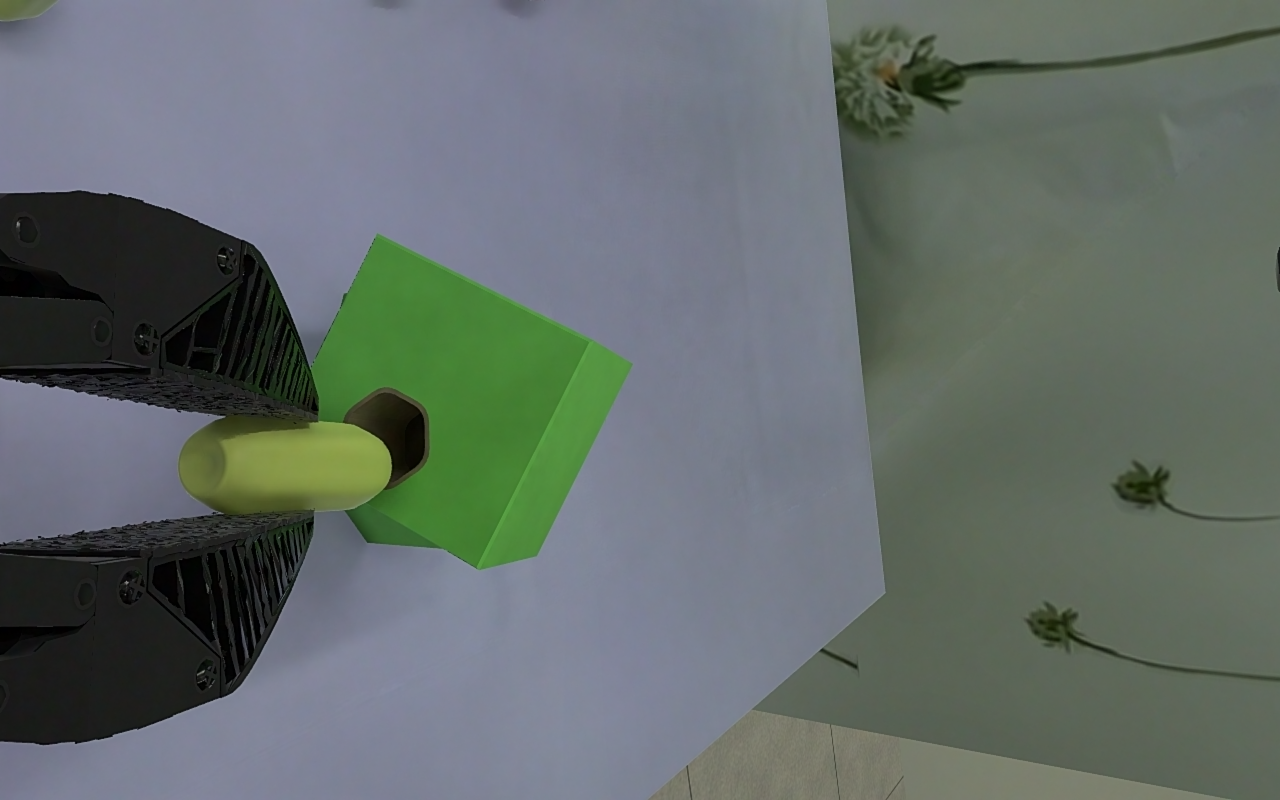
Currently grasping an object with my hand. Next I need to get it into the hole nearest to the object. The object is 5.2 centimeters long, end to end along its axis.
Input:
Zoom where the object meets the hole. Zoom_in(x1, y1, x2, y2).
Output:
zoom_in(220, 380, 570, 730)
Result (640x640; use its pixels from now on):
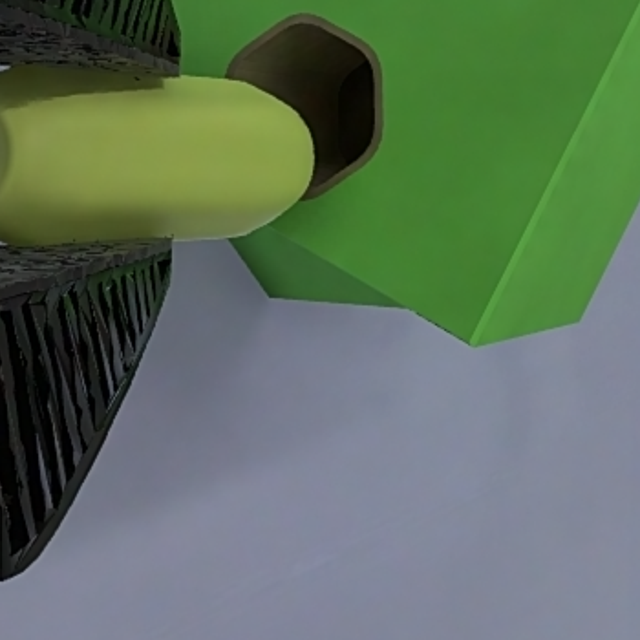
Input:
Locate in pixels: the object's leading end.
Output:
(274, 159)
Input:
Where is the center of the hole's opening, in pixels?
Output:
(302, 106)
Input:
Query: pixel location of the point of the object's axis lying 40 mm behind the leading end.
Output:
(54, 155)
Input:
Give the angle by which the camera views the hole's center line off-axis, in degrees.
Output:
29°
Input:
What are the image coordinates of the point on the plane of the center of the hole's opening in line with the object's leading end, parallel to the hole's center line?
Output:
(280, 159)
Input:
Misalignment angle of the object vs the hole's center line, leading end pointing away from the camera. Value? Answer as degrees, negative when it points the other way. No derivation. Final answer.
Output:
-8
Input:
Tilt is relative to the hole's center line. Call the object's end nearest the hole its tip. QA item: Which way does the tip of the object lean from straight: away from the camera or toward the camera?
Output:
The tip leans 8° toward the camera.
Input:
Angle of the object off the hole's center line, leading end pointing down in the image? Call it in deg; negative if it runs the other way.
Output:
-1
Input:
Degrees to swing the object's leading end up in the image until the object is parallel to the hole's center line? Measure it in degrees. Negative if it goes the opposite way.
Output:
-1
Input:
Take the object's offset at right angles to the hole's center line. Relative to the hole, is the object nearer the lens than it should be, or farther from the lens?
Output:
Farther
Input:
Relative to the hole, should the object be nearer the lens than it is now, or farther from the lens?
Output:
Nearer
